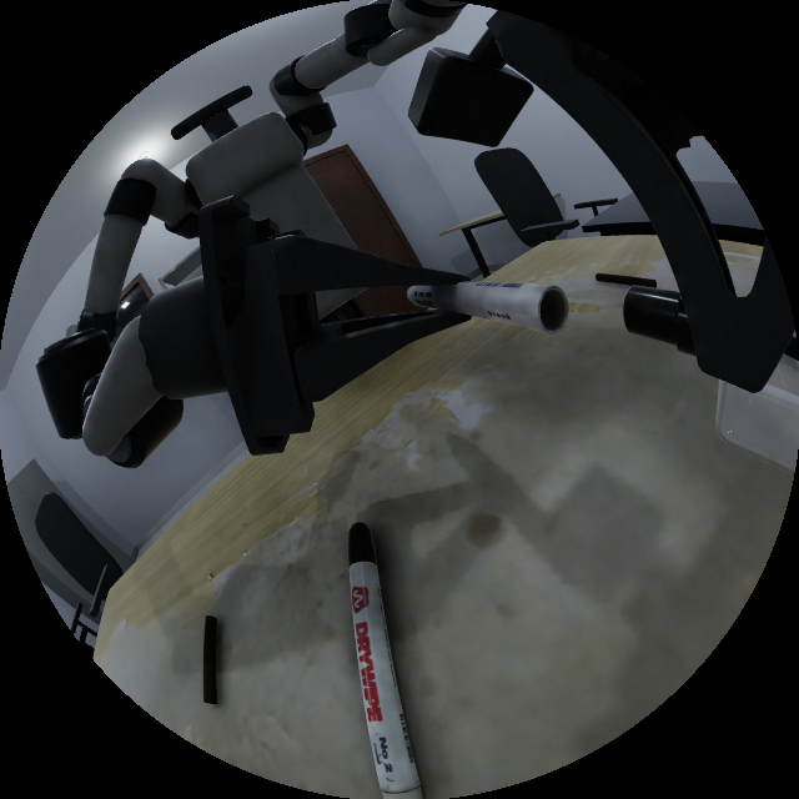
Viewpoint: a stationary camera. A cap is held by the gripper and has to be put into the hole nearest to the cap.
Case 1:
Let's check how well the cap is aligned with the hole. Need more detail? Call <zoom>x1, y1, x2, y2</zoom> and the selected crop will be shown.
<zoom>500, 230, 720, 450</zoom>
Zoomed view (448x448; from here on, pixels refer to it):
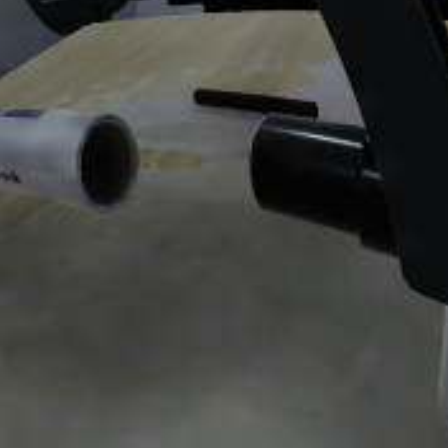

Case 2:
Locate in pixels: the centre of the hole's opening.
[110, 164]

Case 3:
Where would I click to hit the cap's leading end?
[268, 162]

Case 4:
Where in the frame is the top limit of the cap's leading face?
[272, 113]

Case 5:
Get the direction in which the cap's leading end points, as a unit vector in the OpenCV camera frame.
[-0.30, -0.34, 0.89]

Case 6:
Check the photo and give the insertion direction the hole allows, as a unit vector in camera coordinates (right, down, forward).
[-0.31, -0.37, 0.88]

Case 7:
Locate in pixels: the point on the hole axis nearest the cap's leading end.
[246, 194]

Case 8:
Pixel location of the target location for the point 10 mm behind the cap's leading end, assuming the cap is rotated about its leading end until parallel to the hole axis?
[341, 179]

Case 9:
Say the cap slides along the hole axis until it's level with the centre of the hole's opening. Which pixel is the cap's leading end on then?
[135, 138]

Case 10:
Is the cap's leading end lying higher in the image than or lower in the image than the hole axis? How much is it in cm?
Higher, 0.43 cm

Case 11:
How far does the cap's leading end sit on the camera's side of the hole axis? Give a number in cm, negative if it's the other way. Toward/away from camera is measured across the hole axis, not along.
-0.52

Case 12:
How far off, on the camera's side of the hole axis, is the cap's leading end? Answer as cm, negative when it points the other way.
-0.52
